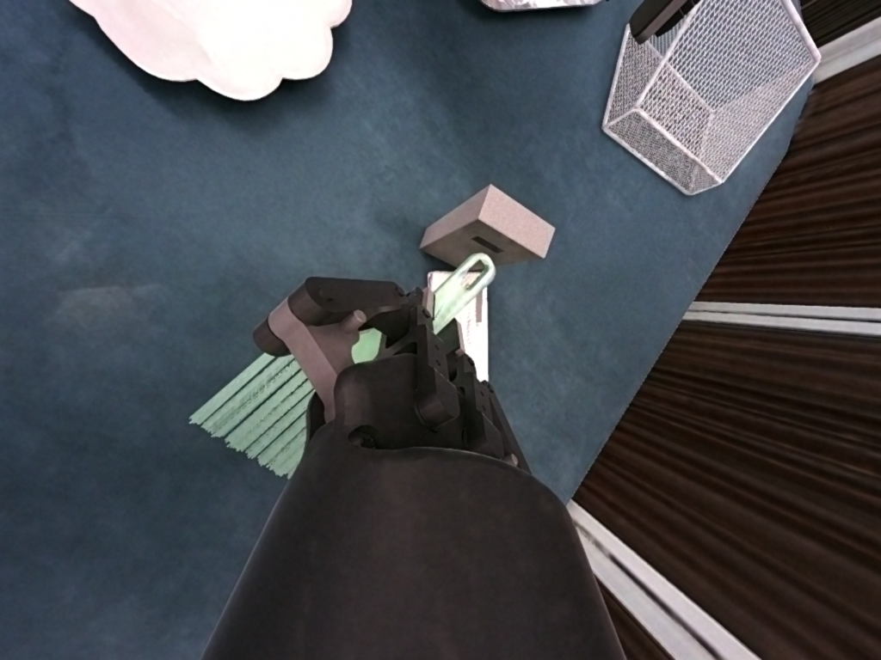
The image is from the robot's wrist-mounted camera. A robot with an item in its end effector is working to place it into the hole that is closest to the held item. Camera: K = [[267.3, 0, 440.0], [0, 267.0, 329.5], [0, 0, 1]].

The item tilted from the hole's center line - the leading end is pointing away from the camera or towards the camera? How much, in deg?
Away, 4°
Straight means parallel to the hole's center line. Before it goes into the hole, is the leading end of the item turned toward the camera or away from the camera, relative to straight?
away
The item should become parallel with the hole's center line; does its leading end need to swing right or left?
Left
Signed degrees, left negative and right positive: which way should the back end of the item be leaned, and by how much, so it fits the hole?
+26°
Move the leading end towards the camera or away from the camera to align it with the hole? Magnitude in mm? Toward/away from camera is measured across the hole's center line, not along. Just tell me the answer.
Towards, 0.5 mm
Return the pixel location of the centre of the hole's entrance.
(487, 245)
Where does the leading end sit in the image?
(489, 260)
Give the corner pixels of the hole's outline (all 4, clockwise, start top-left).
(470, 238), (478, 235), (505, 251), (496, 253)
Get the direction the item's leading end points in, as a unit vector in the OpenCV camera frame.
[0.72, -0.69, 0.05]
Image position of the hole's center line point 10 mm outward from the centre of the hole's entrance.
(482, 258)
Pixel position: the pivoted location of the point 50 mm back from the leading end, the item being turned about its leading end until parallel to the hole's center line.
(464, 329)
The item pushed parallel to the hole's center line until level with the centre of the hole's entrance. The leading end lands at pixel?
(494, 247)
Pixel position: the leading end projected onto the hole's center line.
(483, 257)
